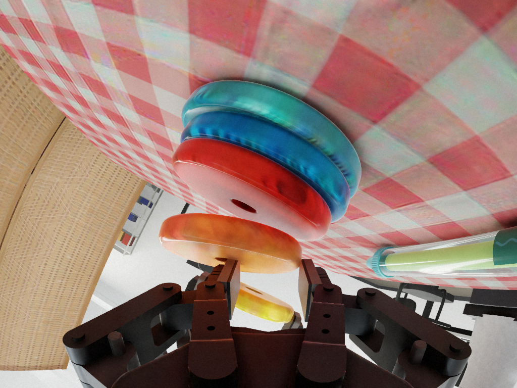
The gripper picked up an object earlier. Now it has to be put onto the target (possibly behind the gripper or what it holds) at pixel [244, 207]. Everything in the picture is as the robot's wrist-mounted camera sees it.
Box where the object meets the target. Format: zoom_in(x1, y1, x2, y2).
zoom_in(130, 88, 430, 388)
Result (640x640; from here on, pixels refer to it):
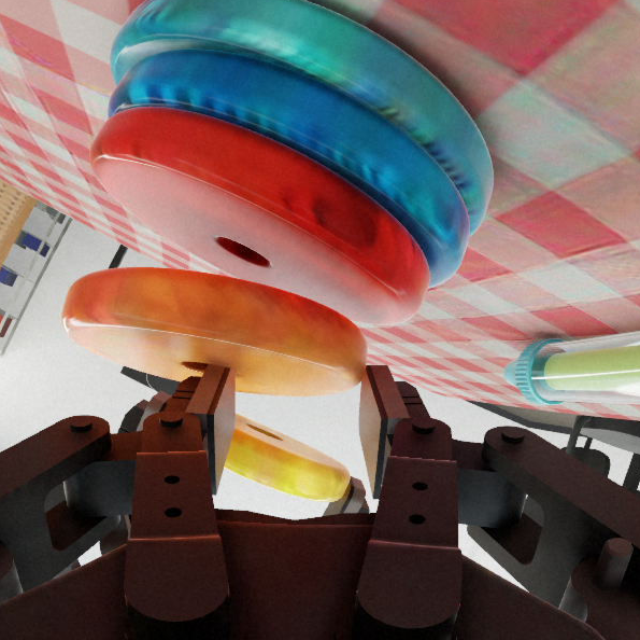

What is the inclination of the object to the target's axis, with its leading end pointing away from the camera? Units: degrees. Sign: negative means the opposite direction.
11

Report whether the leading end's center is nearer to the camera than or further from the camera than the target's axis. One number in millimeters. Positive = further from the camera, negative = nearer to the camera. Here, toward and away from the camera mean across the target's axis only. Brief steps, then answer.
Leading end at (217, 320), target at (245, 255)
Gap along the axis ≈ 18.2 mm
Pushed straight on, it lands at (244, 264)
Its miss has a component of 9.0 px further from the camera
Scale that way ≈ 0.65 px/mm
Offset = 9.0 / 0.65 = 13.8 mm
So: 13.8

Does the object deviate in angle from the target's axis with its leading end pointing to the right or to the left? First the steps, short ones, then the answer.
Leading end at (217, 320)
10 mm back along its center line: (211, 353)
If it were straight, that would be at (202, 350)
The difference has a component of 8.9 px to the right
At about 3.48 px/mm, that's 8.9 / 3.48 = 2.6 mm
Its tail end leans asin(2.6 / 10) = 15° that way, so its leading end points to the left
So: left

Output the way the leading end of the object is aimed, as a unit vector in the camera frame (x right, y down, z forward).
[0.14, -0.89, 0.42]

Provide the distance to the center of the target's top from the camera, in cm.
15.0 cm
